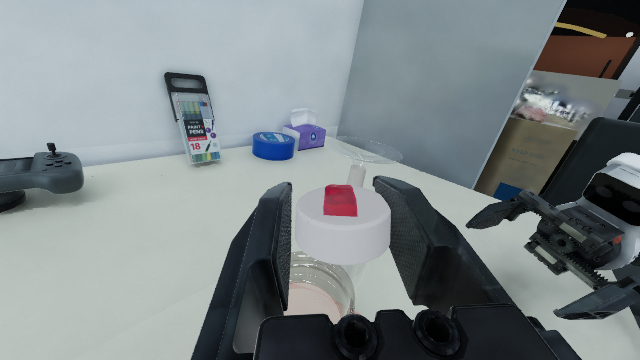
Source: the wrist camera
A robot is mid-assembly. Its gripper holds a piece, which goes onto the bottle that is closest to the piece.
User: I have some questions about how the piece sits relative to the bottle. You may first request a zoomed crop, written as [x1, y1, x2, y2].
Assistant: [230, 130, 460, 360]
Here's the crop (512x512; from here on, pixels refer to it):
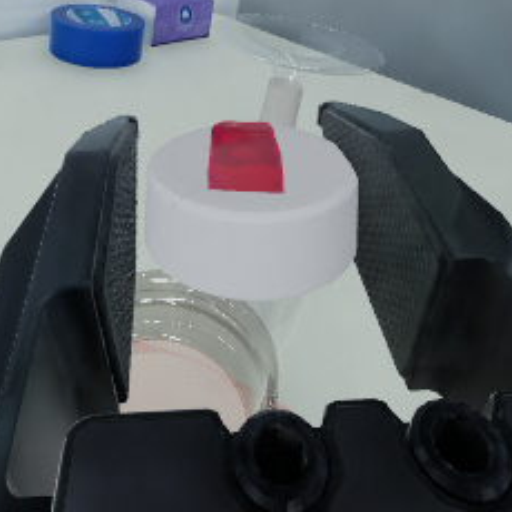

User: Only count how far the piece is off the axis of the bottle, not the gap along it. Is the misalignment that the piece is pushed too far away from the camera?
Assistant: Yes

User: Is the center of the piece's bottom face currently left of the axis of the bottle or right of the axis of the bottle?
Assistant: right

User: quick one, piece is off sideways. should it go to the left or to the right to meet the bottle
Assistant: to the left

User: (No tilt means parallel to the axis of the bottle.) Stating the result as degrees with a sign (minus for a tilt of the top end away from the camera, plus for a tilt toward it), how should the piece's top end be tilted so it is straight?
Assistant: +3°

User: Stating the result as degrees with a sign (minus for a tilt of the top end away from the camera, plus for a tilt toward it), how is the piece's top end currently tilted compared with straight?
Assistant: -3°

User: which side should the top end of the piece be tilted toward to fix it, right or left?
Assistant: right

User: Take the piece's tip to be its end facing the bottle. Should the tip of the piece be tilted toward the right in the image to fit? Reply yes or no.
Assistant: no

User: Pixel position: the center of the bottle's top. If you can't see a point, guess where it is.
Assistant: (172, 345)

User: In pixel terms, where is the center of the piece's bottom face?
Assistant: (249, 228)

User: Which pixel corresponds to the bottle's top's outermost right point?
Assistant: (280, 374)

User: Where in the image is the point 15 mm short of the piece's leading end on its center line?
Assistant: (250, 158)

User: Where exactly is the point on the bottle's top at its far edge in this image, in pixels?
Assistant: (193, 271)

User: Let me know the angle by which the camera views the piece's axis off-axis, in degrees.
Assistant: 56°

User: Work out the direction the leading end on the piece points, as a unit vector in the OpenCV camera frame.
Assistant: [0.02, 0.93, 0.35]

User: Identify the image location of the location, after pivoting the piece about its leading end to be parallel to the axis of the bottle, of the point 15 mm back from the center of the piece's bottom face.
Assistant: (265, 161)

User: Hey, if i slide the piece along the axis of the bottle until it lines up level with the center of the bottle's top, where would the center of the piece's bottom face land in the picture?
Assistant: (240, 267)
